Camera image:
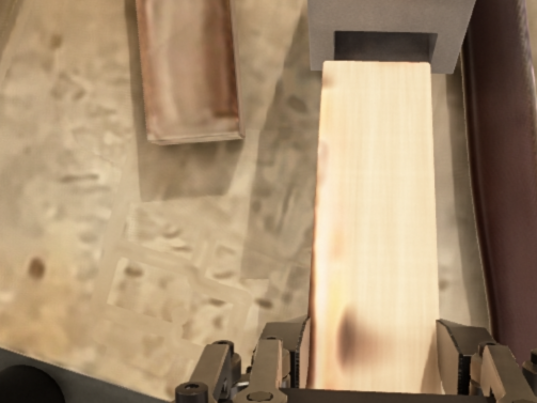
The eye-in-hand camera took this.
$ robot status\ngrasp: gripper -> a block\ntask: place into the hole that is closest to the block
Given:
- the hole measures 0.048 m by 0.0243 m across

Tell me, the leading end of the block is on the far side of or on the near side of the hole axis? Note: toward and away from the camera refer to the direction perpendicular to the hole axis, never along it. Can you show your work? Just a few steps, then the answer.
Leading end at (375, 77), hole at (383, 48)
Gap along the axis ≈ 19.7 mm
Pushed straight in, it lands at (375, 42)
Its miss has a component of 6.1 px to the near side
Scale that way ≈ 1.35 px/mm
Offset = 6.1 / 1.35 = 4.5 mm
=> near side

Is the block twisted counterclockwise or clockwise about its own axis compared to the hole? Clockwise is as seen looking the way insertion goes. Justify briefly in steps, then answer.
Across its leading end, its midline runs from (324, 76) to (427, 78)
Matched to the hole, that would run from (323, 75) to (427, 79)
So it's rolled about 2° counterclockwise
=> counterclockwise

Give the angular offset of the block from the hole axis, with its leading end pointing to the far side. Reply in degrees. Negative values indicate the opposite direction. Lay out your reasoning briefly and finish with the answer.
If it were straight, the block would be seen about 55° from end-on
It's seen about 51° from end-on
Its rear end leans 55 - 51 = 4° to the near side, so its leading end points to the far side
=> 4

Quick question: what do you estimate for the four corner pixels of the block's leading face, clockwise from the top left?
(323, 59), (430, 61), (424, 94), (324, 92)

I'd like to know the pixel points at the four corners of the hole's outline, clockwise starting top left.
(333, 30), (438, 32), (430, 65), (333, 62)

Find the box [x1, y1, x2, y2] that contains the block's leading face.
[323, 59, 430, 94]

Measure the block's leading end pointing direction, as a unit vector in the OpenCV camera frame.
[0.05, -0.89, 0.45]

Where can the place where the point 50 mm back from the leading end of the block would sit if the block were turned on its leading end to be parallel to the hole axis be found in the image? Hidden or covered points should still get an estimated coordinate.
(374, 175)
